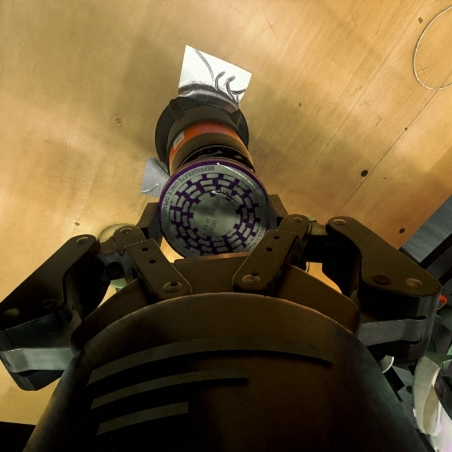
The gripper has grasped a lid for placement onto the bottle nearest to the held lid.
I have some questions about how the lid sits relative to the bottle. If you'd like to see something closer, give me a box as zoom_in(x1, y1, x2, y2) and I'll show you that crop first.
zoom_in(80, 40, 330, 290)
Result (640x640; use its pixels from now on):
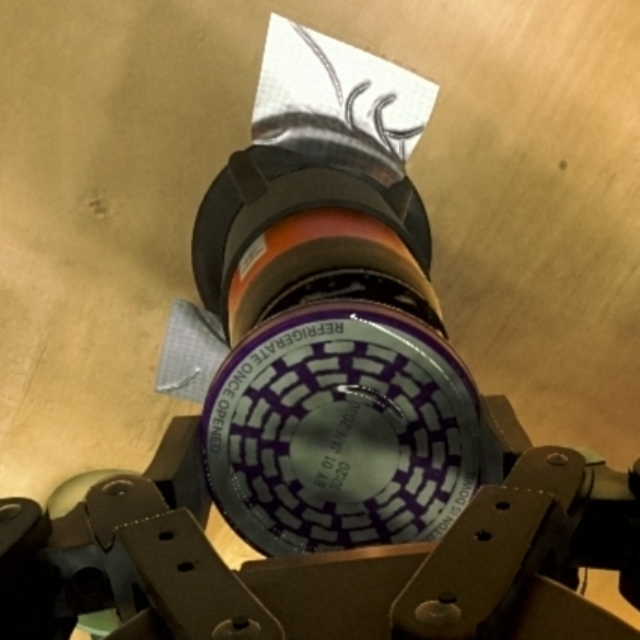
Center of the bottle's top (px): (354, 388)
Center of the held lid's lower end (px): (344, 441)
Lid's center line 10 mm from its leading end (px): (344, 457)
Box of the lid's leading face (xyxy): [200, 299, 484, 564]
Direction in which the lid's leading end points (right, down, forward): [-0.04, -0.40, 0.92]
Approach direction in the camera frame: [-0.16, -0.52, 0.84]
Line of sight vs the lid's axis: 21 degrees

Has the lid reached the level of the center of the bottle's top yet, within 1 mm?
No
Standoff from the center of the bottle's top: 0.0490 m
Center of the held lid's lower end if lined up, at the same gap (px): (382, 473)
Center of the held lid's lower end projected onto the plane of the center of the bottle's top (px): (322, 359)

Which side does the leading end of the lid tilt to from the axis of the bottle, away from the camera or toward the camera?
Away

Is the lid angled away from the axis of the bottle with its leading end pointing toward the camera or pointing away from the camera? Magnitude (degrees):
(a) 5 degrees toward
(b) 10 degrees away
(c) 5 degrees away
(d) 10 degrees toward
b

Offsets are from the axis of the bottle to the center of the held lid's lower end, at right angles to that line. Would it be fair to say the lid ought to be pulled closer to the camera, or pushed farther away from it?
pushed

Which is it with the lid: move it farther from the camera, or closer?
Move it farther from the camera, 11.9 mm.
